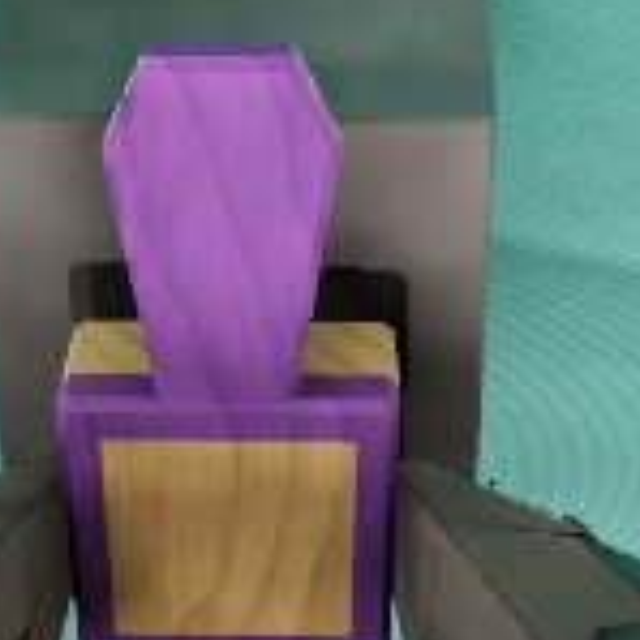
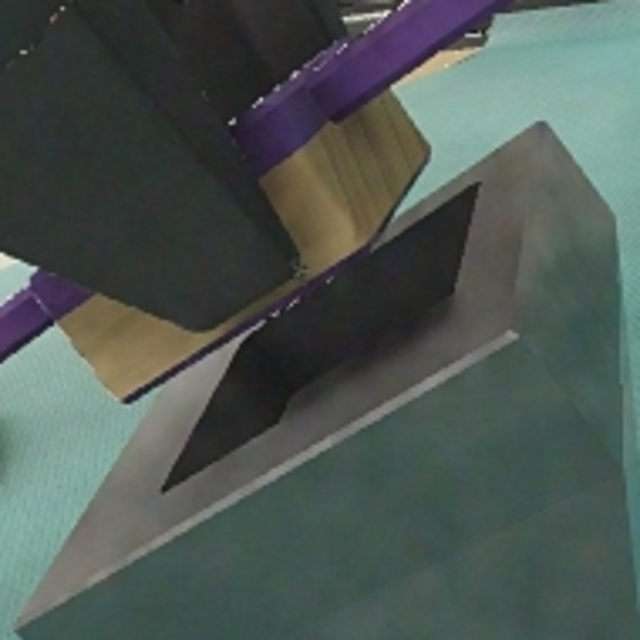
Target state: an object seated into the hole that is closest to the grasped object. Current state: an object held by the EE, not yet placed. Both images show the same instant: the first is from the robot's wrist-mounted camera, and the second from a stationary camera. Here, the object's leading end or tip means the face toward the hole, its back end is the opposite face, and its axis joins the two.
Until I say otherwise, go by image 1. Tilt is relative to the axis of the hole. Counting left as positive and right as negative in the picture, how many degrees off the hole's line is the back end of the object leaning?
-5°
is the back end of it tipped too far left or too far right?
right
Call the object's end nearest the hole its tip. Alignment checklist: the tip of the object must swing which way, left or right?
right
